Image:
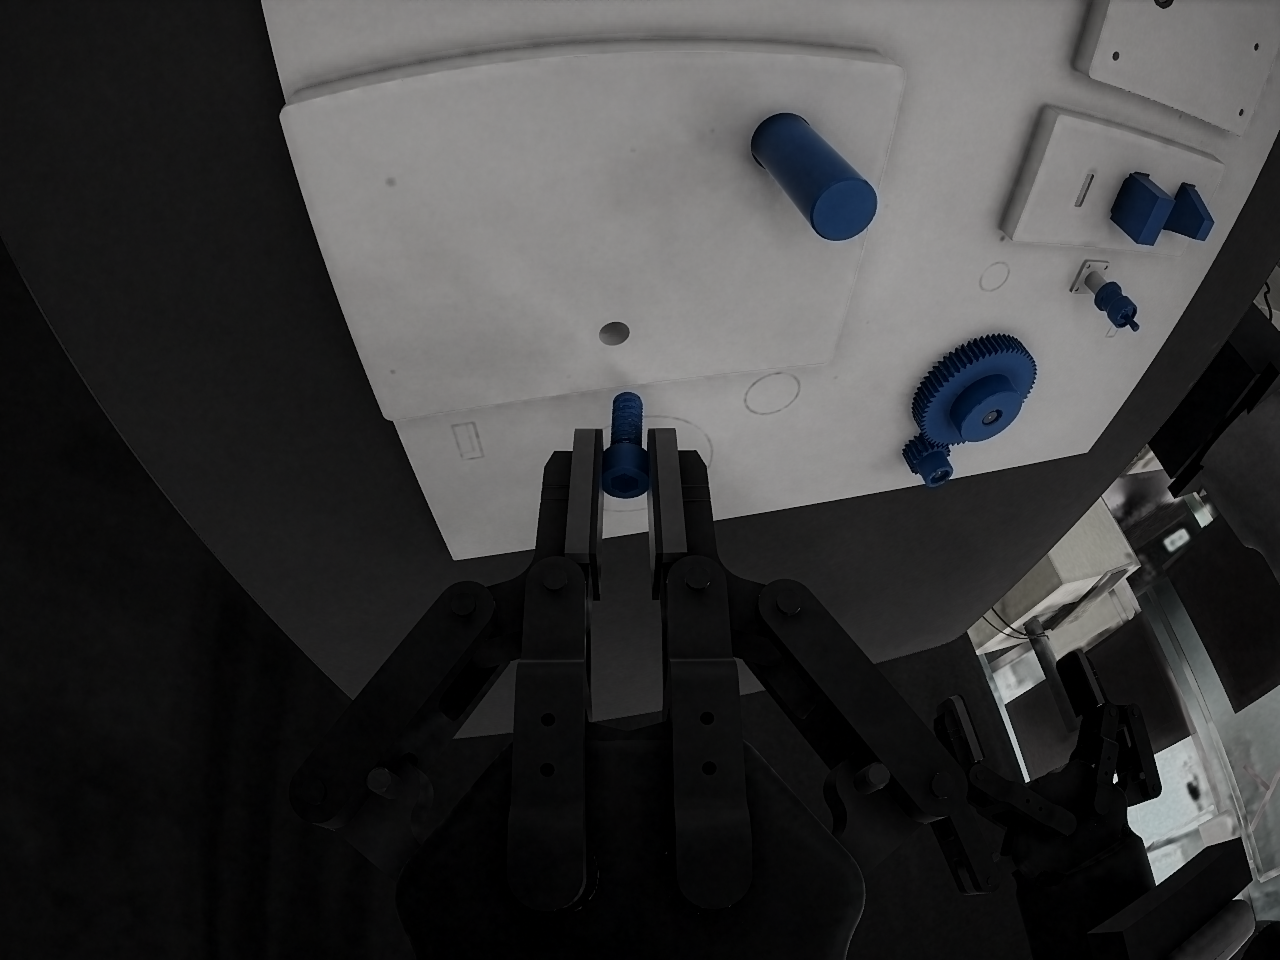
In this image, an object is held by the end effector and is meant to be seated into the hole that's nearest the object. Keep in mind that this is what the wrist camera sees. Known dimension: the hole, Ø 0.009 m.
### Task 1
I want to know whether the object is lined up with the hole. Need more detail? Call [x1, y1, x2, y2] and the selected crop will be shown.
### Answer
[530, 240, 780, 490]
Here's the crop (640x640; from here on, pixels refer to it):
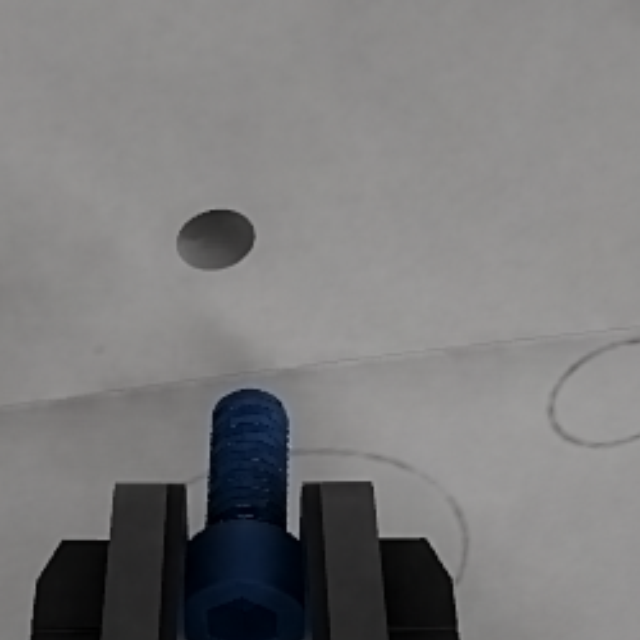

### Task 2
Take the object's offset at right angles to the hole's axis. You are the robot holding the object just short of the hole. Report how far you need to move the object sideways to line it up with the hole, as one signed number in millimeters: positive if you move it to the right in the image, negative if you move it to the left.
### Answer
+1 mm

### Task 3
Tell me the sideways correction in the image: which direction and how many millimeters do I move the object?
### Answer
Right, 1 mm

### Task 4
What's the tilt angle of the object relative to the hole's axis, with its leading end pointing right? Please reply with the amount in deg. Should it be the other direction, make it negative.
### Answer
+11

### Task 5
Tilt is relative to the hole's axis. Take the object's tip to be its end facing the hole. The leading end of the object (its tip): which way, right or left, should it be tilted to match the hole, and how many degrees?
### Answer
Left, 11°

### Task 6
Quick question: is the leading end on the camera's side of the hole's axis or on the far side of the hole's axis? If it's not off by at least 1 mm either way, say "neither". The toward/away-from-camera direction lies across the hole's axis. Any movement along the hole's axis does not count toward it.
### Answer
far side

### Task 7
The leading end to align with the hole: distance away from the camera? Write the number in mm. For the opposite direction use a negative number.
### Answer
-4

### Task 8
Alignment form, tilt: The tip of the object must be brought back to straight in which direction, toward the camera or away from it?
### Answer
The tip must be brought back 4° toward the camera.

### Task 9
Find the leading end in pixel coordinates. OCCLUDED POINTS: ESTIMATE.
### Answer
[250, 416]

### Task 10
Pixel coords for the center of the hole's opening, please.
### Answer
[215, 241]

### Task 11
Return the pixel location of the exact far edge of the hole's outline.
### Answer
[222, 269]

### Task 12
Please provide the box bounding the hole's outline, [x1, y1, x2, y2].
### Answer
[177, 210, 253, 270]

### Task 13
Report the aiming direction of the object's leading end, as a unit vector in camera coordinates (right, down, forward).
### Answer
[0.01, -0.78, 0.62]

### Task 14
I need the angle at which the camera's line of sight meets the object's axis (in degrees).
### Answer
45 degrees

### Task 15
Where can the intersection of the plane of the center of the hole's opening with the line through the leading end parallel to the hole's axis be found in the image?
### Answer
[213, 269]

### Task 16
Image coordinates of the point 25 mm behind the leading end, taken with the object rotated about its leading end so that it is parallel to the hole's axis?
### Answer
[296, 599]

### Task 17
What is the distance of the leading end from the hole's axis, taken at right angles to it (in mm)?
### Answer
4 mm

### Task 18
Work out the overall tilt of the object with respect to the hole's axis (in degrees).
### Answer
12 degrees
